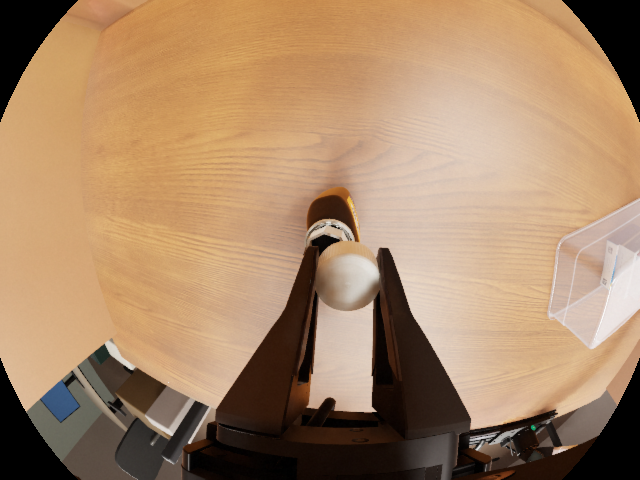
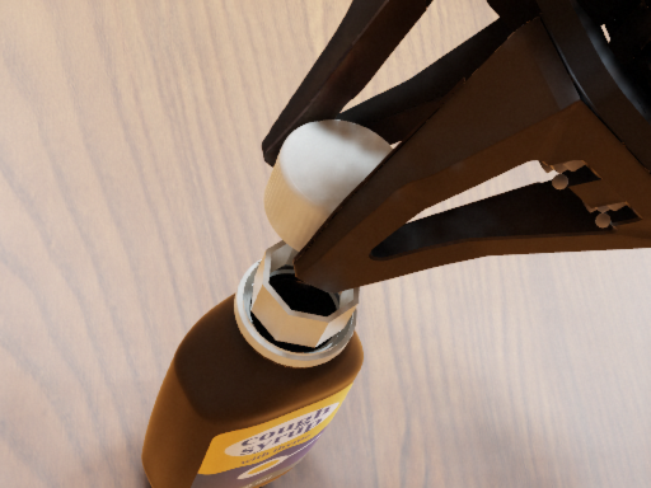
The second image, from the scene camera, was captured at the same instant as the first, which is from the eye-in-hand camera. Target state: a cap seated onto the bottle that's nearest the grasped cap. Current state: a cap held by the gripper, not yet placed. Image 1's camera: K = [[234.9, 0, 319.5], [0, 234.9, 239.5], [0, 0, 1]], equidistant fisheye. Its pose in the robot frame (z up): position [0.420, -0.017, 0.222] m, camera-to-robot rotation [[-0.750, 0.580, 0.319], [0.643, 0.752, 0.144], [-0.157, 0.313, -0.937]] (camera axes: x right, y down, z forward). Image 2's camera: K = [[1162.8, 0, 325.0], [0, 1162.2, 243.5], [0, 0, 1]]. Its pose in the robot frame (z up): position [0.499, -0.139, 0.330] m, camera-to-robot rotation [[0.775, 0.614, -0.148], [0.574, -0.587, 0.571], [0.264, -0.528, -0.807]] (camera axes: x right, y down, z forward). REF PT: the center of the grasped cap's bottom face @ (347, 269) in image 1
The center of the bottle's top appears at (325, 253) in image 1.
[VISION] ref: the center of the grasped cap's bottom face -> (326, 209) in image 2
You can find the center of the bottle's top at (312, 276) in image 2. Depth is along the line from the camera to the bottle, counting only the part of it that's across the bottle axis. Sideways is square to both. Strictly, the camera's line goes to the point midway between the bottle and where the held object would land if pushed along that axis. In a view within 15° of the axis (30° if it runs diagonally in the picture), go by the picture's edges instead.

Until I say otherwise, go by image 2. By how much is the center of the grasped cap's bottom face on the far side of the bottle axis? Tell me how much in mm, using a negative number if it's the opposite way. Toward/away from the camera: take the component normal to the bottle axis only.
11.8
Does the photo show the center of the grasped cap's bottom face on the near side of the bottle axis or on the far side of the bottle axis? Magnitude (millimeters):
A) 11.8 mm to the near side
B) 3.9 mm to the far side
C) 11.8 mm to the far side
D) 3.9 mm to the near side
C
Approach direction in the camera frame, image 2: [-0.26, 0.53, 0.81]
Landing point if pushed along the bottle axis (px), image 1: (348, 261)
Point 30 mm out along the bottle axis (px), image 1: (316, 280)
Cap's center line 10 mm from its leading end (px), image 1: (347, 278)
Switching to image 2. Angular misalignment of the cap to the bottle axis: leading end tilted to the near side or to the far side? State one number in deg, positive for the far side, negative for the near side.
-3
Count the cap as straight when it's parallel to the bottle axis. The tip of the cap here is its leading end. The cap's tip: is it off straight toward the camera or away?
Toward, by 3°.
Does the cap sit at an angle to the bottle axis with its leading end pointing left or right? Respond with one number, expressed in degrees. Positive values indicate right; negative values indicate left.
2
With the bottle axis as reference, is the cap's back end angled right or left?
Left
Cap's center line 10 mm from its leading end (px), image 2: (338, 182)
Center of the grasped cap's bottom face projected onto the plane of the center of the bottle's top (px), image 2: (316, 232)
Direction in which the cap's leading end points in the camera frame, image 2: [-0.25, 0.58, 0.77]
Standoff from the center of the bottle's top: 9.7 mm
